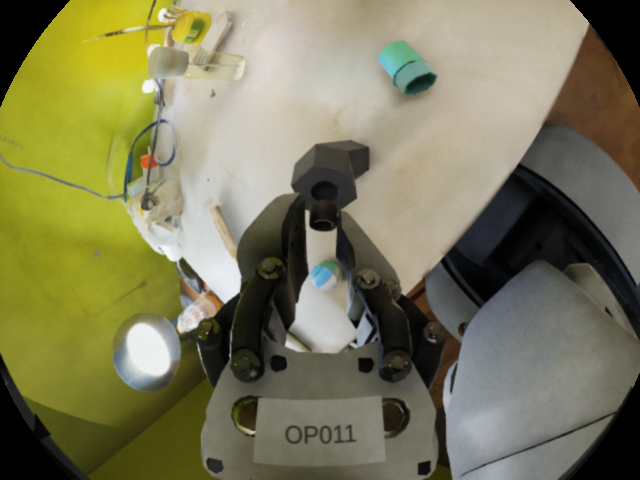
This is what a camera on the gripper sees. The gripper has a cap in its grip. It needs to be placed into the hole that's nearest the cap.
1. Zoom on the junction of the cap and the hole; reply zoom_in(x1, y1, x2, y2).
zoom_in(280, 140, 380, 240)
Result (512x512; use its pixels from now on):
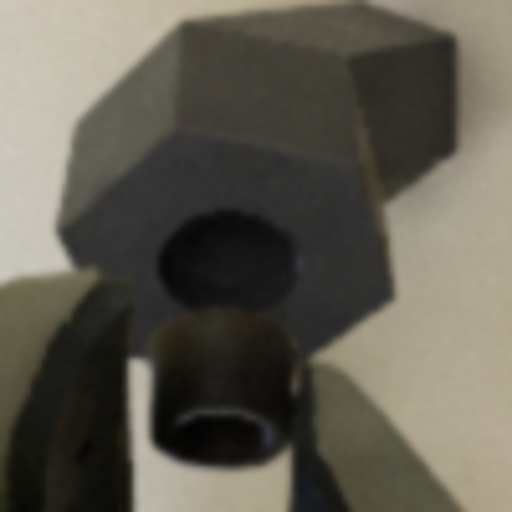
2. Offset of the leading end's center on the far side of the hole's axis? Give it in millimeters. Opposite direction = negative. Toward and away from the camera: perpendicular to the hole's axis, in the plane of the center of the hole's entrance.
-3
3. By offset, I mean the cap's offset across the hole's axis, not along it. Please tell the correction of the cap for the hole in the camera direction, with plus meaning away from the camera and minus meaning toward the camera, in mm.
+3 mm
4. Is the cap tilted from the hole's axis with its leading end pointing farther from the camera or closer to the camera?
Closer
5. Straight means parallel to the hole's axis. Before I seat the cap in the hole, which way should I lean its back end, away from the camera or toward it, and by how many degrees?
Toward the camera, by 12 degrees.
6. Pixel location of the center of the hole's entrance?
(229, 267)
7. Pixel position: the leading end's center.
(222, 350)
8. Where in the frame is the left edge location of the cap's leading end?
(146, 348)
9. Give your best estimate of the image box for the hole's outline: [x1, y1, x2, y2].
[158, 212, 299, 318]
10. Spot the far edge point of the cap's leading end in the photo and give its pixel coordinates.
(221, 390)
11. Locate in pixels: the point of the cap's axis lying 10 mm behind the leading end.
(220, 429)
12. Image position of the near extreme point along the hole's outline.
(230, 211)
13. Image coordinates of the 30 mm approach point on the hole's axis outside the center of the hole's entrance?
(225, 455)
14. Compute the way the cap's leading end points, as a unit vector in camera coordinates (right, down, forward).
[0.02, -0.90, 0.44]
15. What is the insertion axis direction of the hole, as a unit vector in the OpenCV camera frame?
[0.03, -0.78, 0.62]
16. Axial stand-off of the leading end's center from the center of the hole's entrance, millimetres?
18 mm
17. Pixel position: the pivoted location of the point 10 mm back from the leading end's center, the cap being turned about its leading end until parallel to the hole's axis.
(220, 417)
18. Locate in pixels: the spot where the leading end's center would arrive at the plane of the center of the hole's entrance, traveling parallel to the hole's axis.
(224, 245)
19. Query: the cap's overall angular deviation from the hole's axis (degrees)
12
